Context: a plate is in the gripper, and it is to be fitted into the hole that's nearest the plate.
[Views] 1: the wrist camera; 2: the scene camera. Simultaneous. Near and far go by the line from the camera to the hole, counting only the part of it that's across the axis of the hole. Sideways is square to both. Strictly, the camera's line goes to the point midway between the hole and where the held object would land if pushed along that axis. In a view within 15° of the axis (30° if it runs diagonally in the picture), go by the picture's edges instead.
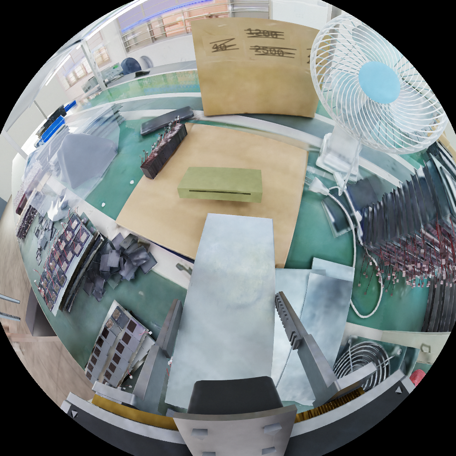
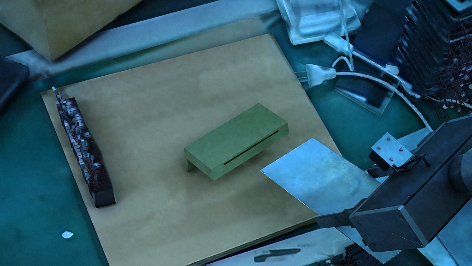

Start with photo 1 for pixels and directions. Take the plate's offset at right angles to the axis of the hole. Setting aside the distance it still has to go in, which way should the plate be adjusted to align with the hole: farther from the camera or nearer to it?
Nearer

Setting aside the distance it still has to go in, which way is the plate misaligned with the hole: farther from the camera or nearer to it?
Farther

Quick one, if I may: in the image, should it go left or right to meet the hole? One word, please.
left

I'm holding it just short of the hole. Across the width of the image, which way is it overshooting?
To the right.

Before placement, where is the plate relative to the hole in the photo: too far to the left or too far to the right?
It's too far to the right.
